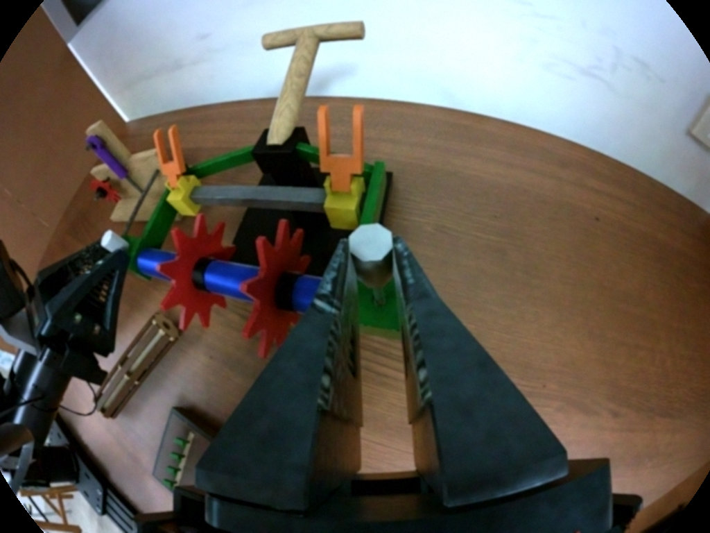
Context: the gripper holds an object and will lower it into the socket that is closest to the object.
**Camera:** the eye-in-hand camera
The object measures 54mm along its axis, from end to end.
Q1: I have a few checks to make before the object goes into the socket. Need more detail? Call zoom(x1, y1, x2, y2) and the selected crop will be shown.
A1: zoom(340, 250, 440, 350)
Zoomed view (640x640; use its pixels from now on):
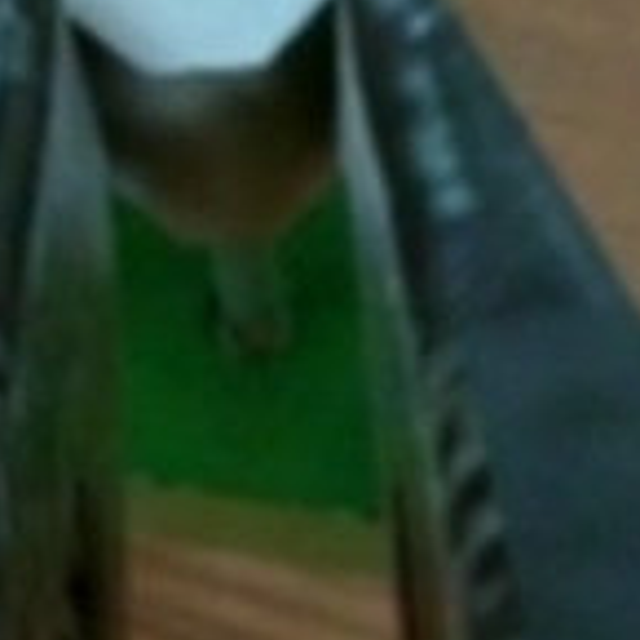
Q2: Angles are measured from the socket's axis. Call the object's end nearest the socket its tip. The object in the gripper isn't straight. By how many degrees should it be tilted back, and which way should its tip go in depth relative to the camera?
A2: 3°, tip away from the camera
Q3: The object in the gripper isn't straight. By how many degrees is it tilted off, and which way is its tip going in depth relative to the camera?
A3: 3°, tip toward the camera
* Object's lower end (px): (254, 319)
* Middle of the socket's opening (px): (254, 320)
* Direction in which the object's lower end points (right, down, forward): [0.13, 0.45, 0.88]
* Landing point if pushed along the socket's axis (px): (254, 323)
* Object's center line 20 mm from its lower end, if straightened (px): (238, 230)
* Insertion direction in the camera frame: [0.13, 0.40, 0.90]
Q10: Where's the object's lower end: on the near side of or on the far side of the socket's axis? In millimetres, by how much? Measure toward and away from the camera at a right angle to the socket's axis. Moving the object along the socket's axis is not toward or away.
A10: 0.3 mm to the near side
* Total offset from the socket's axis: 0.3 mm
